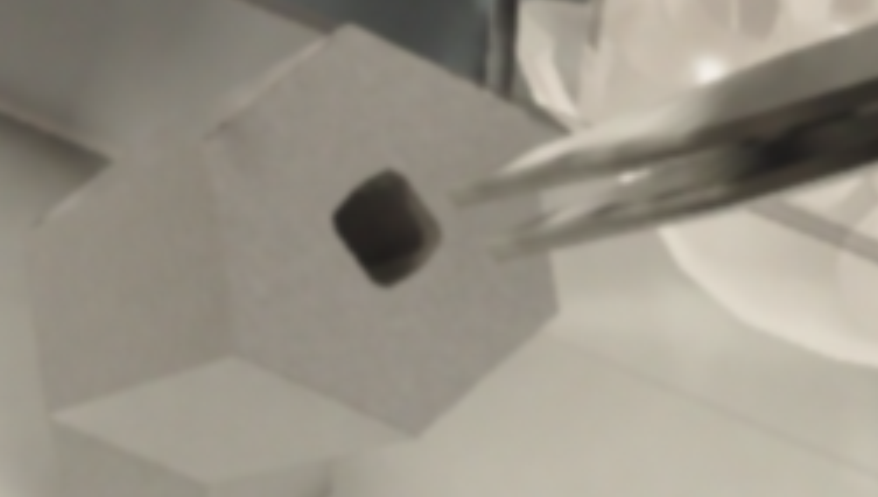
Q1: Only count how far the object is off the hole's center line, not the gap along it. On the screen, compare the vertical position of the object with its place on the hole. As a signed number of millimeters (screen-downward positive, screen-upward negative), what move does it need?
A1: -1.8 mm

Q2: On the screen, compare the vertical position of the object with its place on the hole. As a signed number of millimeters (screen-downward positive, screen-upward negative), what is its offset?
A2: +1.8 mm

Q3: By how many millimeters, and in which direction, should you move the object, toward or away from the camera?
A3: 10.2 mm away from the camera
